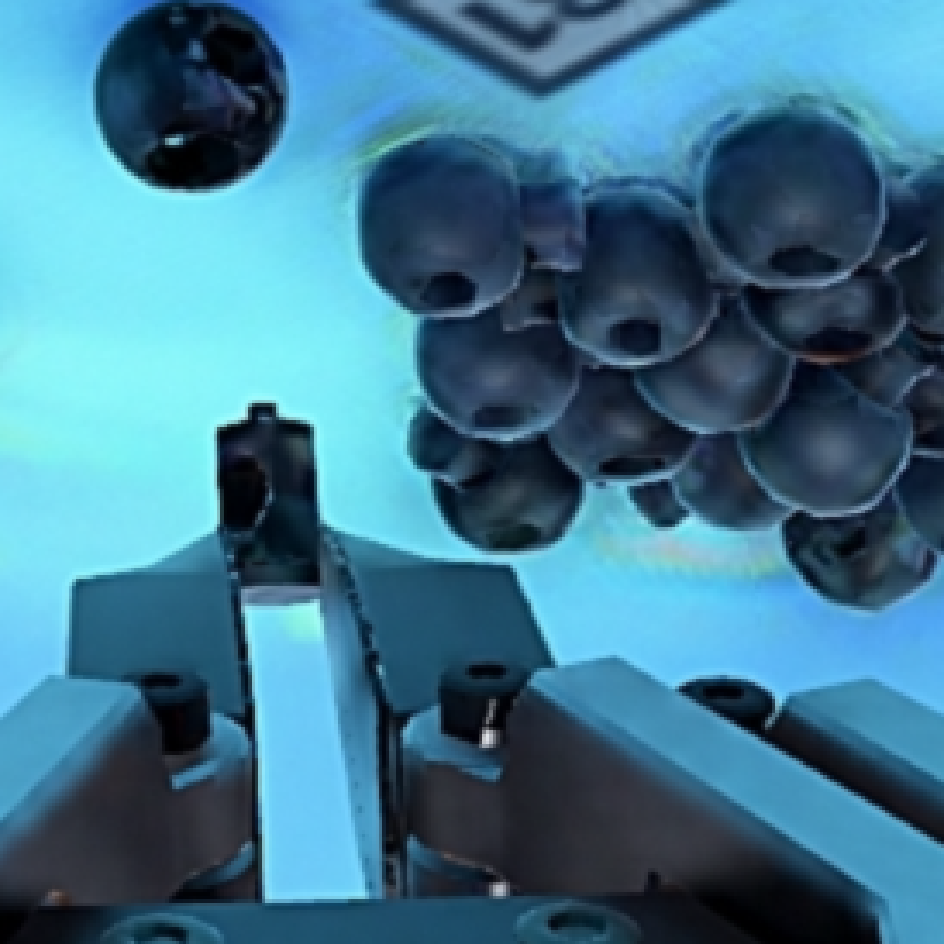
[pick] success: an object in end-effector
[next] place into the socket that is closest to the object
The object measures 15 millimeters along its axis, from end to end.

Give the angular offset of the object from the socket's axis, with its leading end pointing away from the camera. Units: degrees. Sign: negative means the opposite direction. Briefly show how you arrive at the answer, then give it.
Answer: If it were straight, the object would be seen about 64° from end-on
It's seen about 76° from end-on
Its back end leans 76 - 64 = 12° away from the camera, so its leading end points towards the camera
So: -12
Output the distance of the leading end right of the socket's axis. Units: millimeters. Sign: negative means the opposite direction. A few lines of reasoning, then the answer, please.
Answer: Leading end at [262, 405], socket at [194, 161]
Gap along the axis ≈ 25.9 mm
Pushed straight in, it lands at [243, 136]
Its miss has a component of 50.6 px right
Scale that way ≈ 11.09 px/mm
Offset = 50.6 / 11.09 = 4.6 mm
So: 4.6
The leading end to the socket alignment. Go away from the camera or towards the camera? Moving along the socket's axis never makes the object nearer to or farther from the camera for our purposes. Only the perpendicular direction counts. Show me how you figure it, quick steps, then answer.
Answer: Leading end at [262, 405], socket at [194, 161]
Gap along the axis ≈ 25.9 mm
Pushed straight in, it lands at [243, 136]
Its miss has a component of 21.5 px towards the camera
Scale that way ≈ 5.8 px/mm
Offset = 21.5 / 5.8 = 3.7 mm
So: Away
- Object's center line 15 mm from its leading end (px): [274, 591]
